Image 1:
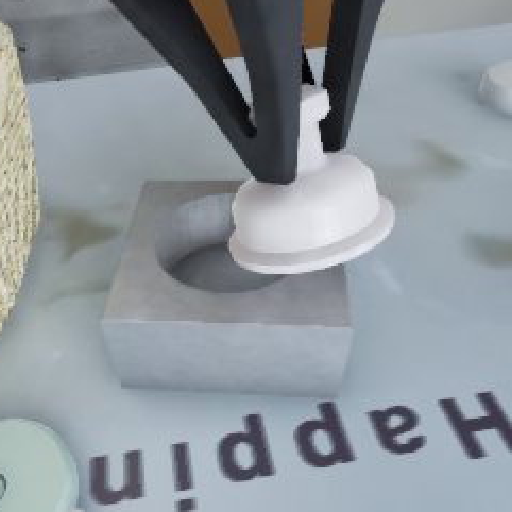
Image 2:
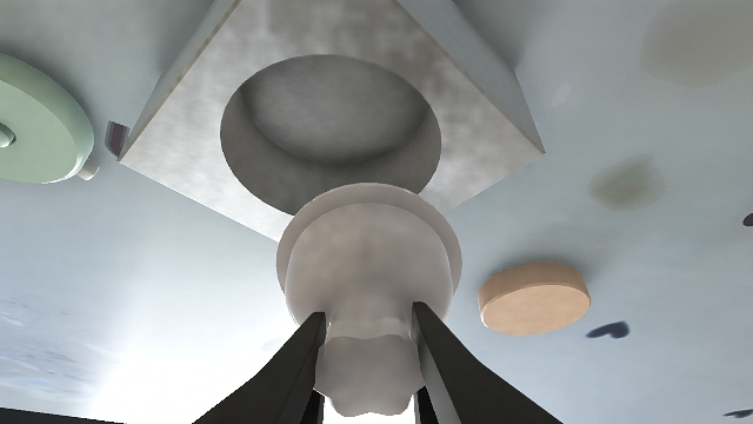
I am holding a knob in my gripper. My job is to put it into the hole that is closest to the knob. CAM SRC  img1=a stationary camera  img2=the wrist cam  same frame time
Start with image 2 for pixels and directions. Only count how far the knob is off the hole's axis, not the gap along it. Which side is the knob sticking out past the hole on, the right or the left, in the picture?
right
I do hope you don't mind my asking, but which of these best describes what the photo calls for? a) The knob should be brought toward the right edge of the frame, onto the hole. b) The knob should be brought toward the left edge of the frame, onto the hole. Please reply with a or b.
b
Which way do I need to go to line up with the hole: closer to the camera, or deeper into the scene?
Closer to the camera.
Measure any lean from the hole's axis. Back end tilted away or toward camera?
toward
